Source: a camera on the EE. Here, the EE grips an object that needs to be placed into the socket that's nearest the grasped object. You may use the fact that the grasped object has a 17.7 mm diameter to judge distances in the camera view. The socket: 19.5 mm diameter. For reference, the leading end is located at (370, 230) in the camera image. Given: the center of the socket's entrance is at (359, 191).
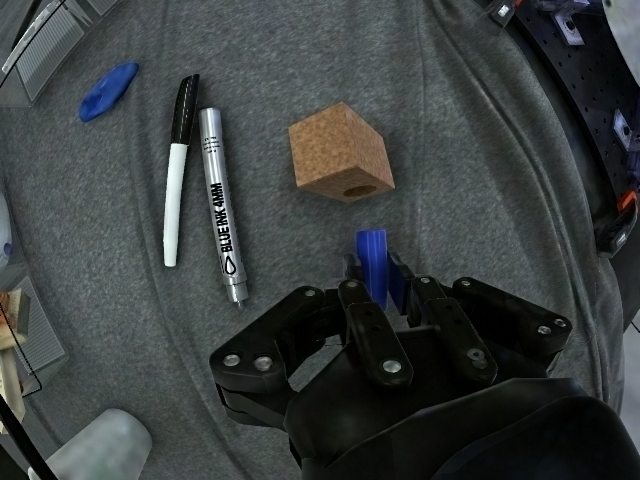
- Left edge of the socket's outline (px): (342, 194)
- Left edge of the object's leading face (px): (355, 231)
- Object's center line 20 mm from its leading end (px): (372, 265)
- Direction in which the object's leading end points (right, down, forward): [-0.05, -1.00, -0.02]
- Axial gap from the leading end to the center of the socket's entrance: 22 mm
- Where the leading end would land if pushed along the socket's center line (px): (363, 194)

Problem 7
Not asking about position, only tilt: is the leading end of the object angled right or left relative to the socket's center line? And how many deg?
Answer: 8° right

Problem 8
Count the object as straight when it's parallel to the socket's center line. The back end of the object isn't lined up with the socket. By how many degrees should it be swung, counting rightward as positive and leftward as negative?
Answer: +8°

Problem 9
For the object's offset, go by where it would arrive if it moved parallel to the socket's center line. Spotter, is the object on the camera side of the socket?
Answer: No

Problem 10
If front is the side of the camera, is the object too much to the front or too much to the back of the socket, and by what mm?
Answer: Too much to the back, 9 mm.

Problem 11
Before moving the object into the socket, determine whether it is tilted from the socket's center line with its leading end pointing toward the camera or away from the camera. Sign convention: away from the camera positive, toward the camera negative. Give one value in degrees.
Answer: -8
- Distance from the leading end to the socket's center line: 9 mm
